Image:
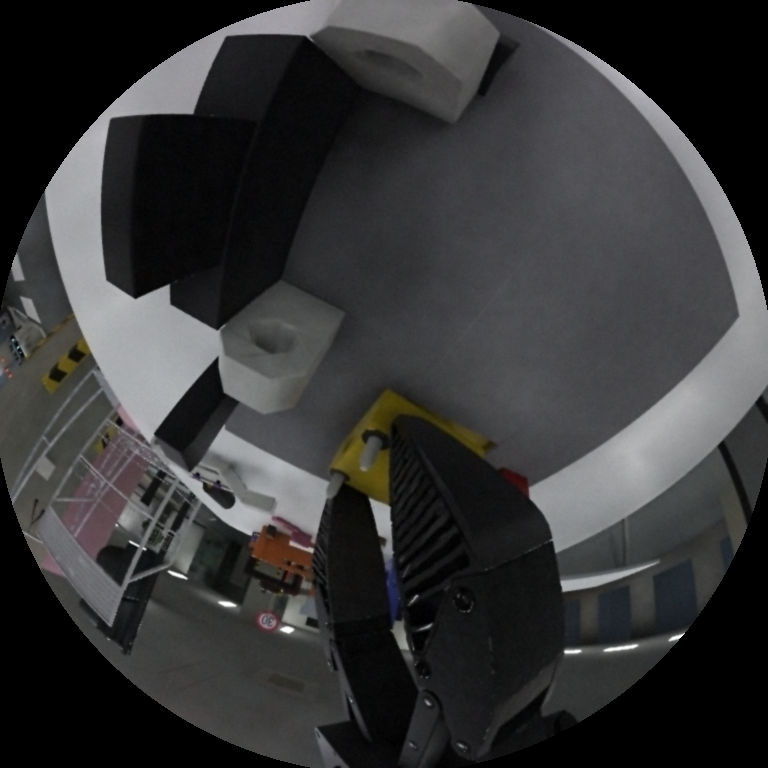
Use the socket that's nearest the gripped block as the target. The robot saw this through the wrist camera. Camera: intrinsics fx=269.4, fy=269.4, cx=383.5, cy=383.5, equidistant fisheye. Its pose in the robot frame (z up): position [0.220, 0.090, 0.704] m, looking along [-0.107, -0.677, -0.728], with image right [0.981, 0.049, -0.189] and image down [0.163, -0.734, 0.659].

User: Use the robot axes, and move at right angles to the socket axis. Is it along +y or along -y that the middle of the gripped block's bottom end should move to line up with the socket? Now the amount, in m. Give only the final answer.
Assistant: -y, 0.0091 m
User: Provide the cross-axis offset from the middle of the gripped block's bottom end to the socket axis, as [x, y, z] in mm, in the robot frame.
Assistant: [8.6, -9.1, 0.0]
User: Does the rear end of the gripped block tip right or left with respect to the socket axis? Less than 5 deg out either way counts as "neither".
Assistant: Left
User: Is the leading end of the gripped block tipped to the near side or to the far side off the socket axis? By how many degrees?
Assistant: Far side, 2 deg
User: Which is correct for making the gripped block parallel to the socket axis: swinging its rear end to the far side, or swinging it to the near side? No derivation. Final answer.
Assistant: Far side
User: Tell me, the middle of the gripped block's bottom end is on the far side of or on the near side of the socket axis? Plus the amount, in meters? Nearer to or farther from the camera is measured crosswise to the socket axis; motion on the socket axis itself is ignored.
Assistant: Near side, 0.0096 m
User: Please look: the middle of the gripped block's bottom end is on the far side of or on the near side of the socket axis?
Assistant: Near side
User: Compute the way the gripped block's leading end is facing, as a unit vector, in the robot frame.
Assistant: [0.12, -0.02, -0.99]
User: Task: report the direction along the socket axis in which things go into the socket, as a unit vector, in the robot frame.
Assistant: [0.00, 0.00, -1.00]
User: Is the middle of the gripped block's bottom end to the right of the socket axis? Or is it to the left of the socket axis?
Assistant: Left
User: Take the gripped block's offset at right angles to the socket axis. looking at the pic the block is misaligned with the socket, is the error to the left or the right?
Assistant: to the left
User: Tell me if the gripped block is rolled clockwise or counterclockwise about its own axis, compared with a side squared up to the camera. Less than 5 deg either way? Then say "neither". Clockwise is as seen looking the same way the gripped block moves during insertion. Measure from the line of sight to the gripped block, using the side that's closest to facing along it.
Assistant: Clockwise
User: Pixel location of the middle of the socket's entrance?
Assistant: x=425, y=450
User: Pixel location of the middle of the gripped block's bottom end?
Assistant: x=407, y=445
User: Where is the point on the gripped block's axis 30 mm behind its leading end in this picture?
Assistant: x=386, y=507
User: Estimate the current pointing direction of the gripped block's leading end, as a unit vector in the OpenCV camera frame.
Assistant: [0.30, -0.62, 0.73]
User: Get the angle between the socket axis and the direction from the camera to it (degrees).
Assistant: 56 deg
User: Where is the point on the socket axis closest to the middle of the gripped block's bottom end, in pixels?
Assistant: x=424, y=459
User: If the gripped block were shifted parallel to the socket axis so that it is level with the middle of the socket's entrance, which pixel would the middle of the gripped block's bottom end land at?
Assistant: x=409, y=435
